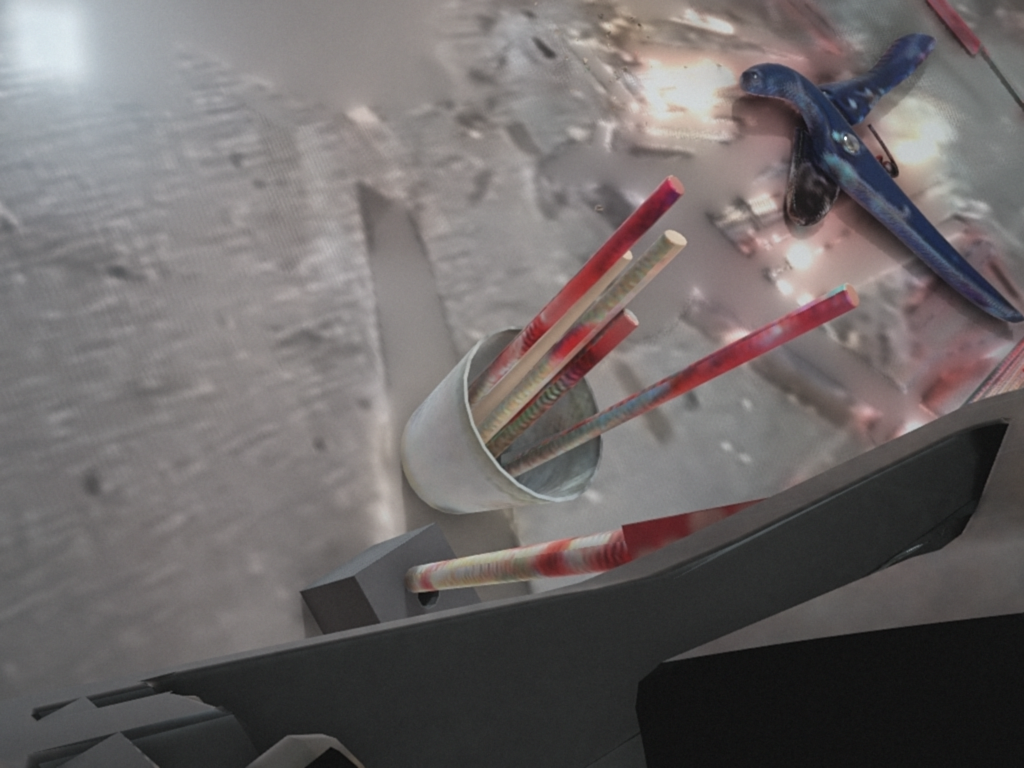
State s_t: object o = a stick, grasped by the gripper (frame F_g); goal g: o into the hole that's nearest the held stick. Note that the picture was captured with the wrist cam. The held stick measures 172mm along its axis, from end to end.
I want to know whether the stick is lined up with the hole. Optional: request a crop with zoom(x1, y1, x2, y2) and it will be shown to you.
zoom(370, 520, 470, 620)
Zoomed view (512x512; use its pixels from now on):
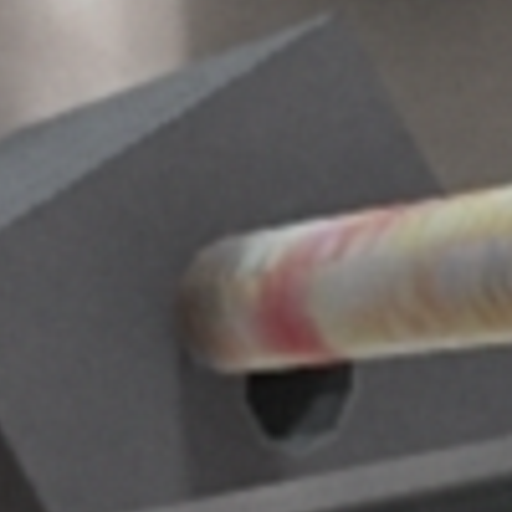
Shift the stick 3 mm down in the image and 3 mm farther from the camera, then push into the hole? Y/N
No. Tilt the stick's back end 2 degrees farther from the camera, pivoting on its leading end. Then make that move, and guide it straight in.
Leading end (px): [219, 305]
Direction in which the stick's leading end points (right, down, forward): [-0.46, 0.26, 0.85]
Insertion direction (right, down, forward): [-0.49, 0.29, 0.82]
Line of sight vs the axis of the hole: 24 degrees
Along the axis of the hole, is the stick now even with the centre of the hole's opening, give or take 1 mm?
Yes
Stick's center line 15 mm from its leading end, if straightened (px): [362, 271]
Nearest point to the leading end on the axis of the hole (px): [305, 369]
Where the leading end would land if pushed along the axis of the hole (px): [214, 306]
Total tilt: 3 degrees
